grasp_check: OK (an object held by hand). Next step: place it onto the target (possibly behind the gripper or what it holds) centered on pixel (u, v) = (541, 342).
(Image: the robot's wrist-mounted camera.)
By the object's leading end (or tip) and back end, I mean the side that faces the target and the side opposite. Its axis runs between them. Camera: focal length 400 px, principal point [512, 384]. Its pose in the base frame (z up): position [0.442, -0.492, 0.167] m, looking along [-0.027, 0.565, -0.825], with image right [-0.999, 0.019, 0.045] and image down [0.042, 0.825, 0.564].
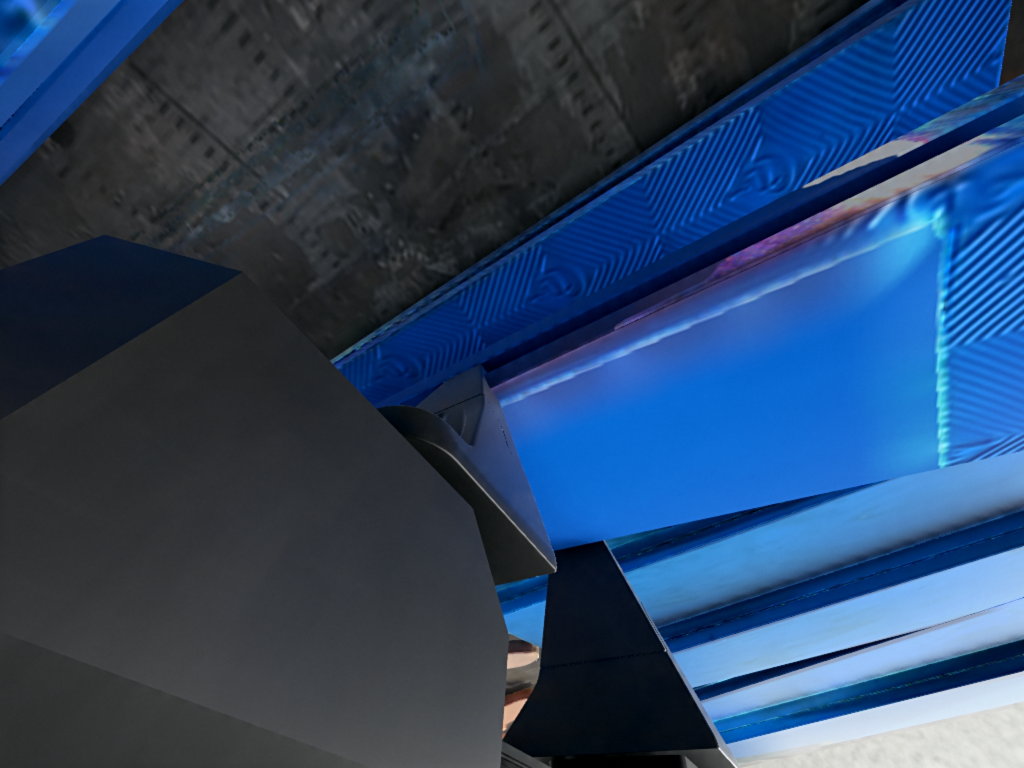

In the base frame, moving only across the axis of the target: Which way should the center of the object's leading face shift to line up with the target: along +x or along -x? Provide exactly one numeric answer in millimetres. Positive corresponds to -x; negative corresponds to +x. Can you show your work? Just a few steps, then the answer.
Move right ≈ 20.5 mm, along [-1.00, -0.07, 0.00]
Move to the far side ≈ -19.4 mm, along [-0.07, 1.00, 0.00]
x: 20.5 × -1.0 + -19.4 × -0.07 = -19.1 mm
Answer: +19.1

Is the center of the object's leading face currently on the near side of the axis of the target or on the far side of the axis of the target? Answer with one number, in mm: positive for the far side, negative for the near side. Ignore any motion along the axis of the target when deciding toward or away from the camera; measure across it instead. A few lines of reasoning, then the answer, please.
Leading end at [493, 431], target at [541, 342]
Gap along the axis ≈ 24.9 mm
Pushed straight on, it lands at [492, 390]
Its miss has a component of 42.5 px to the far side
Scale that way ≈ 2.2 px/mm
Offset = 42.5 / 2.2 = 19.3 mm
Answer: +19.3

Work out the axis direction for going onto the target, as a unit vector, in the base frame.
[0.00, 0.00, -1.00]

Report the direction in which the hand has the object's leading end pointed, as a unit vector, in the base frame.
[-0.11, -0.05, -0.99]

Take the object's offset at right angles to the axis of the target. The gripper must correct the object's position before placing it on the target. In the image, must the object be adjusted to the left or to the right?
To the right

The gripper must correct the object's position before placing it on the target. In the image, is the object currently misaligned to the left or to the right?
To the left

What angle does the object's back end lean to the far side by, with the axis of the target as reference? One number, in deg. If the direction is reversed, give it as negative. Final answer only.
+3

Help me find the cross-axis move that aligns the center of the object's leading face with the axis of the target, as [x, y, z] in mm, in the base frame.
[-19.0, -20.8, 0.0]

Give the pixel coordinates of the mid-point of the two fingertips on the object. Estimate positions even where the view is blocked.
[531, 451]

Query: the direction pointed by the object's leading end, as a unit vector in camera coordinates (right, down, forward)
[0.07, -0.61, 0.79]
